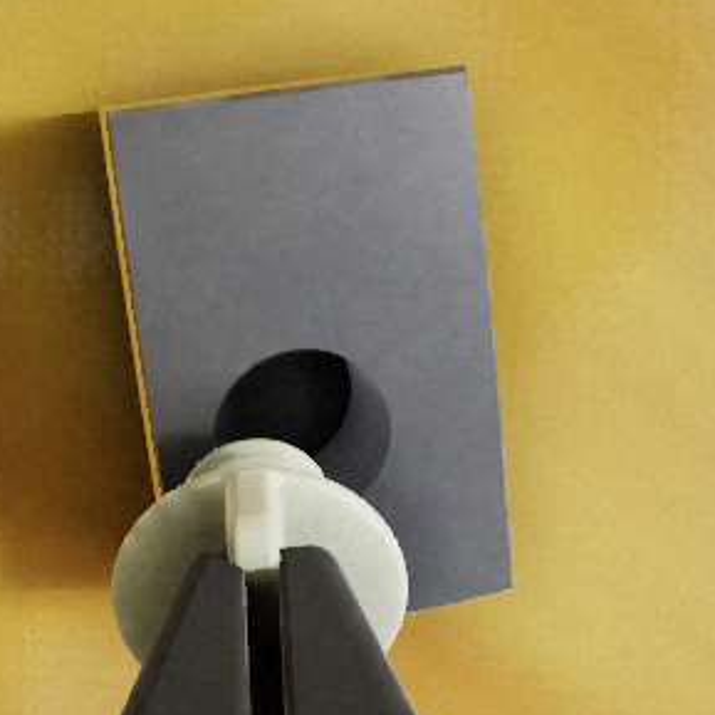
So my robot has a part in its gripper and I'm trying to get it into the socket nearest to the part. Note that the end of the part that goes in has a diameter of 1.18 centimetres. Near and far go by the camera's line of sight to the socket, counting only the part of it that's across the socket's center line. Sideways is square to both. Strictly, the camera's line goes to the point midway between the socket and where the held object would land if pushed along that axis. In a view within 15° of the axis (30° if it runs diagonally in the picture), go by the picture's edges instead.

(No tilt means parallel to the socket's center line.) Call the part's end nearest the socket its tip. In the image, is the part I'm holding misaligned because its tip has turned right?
Yes
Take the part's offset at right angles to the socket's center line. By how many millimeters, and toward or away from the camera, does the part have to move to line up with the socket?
1.4 mm toward the camera.
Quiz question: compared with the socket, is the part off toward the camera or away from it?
Away from it
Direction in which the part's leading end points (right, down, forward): [-0.03, -0.22, 0.97]
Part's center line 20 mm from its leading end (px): (265, 640)
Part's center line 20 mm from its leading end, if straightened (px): (306, 598)
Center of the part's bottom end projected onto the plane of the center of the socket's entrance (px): (251, 484)
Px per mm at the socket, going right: 12.3
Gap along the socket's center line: 2.8 mm
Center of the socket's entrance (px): (302, 437)
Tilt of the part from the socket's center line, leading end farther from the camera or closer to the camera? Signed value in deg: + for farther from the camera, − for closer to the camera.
-4
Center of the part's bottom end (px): (256, 495)
